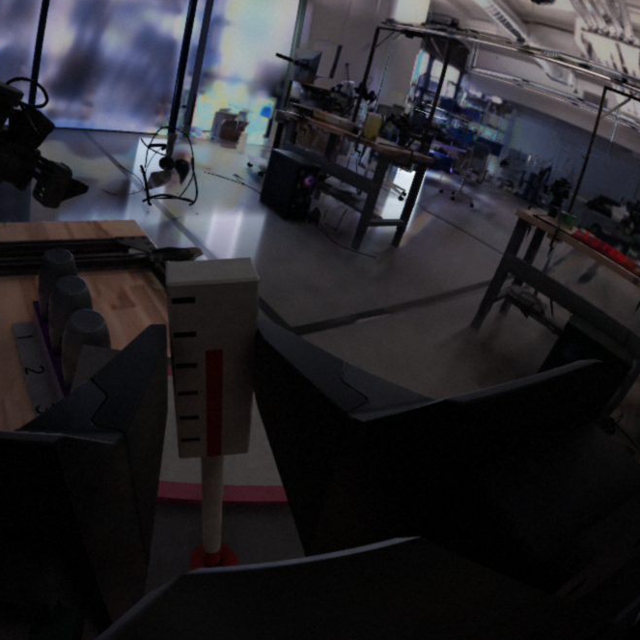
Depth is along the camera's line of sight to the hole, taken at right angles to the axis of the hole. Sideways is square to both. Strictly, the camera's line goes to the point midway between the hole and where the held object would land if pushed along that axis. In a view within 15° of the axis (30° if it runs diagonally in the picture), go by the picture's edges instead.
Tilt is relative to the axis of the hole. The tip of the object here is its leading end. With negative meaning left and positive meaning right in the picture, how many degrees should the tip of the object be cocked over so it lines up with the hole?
-12°

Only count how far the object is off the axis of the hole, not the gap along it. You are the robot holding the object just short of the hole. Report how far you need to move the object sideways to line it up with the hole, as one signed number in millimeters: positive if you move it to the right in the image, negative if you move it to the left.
+0.8 mm

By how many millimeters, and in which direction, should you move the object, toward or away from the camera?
4.3 mm away from the camera

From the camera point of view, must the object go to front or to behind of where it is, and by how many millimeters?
To behind, 4.3 mm

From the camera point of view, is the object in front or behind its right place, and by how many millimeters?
In front, 4.3 mm
